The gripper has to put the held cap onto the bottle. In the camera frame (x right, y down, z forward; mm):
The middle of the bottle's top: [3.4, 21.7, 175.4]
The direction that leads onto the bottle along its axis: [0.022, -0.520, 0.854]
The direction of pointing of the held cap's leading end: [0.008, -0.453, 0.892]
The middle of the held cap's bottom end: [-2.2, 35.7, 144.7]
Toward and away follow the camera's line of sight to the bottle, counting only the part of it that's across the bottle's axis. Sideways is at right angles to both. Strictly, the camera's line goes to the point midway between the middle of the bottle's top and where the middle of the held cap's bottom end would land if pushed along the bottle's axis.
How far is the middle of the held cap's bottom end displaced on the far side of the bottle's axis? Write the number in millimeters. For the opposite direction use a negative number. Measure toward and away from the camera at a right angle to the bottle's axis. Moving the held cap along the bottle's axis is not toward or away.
-3.9

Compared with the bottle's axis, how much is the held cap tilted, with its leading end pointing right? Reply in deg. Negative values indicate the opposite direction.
-1

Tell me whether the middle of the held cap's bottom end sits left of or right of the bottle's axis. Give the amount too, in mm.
left, 4.9 mm

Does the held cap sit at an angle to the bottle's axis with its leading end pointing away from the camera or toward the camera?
away
